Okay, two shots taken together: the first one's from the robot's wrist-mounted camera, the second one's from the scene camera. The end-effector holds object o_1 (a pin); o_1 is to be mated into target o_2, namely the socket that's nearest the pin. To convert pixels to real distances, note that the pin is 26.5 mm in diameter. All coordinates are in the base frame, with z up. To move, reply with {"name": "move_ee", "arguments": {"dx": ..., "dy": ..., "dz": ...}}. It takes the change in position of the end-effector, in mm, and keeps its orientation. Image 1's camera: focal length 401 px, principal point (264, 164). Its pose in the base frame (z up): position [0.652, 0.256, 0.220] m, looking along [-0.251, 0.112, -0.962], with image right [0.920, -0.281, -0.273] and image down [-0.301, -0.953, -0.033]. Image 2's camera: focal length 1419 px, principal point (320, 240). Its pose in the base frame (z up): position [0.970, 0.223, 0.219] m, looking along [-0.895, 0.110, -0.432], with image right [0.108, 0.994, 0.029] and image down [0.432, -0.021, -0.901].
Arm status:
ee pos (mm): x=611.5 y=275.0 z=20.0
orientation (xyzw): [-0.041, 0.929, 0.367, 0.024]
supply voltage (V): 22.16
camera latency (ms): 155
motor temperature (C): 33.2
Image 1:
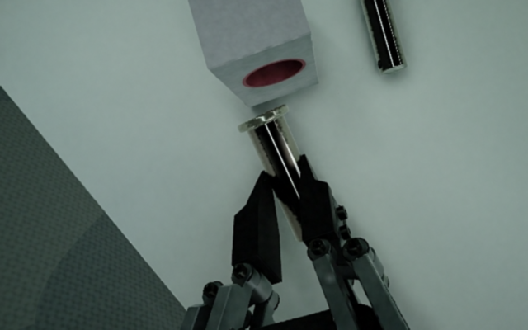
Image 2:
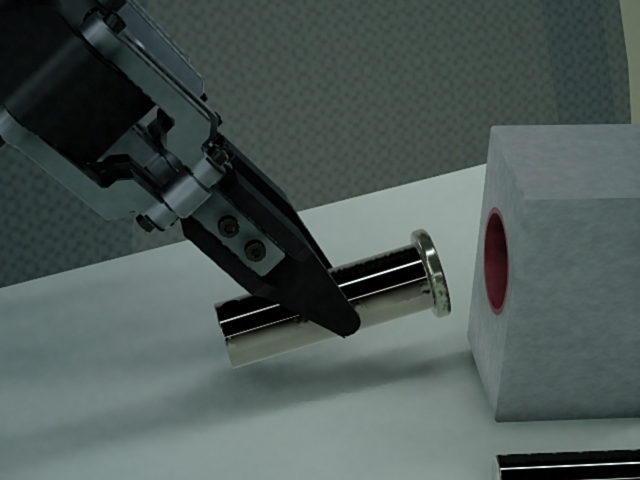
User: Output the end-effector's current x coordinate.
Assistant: 611.5 mm

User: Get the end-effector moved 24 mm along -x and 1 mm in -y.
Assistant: {"name": "move_ee", "arguments": {"dx": -24.0, "dy": -1.0, "dz": 0.0}}
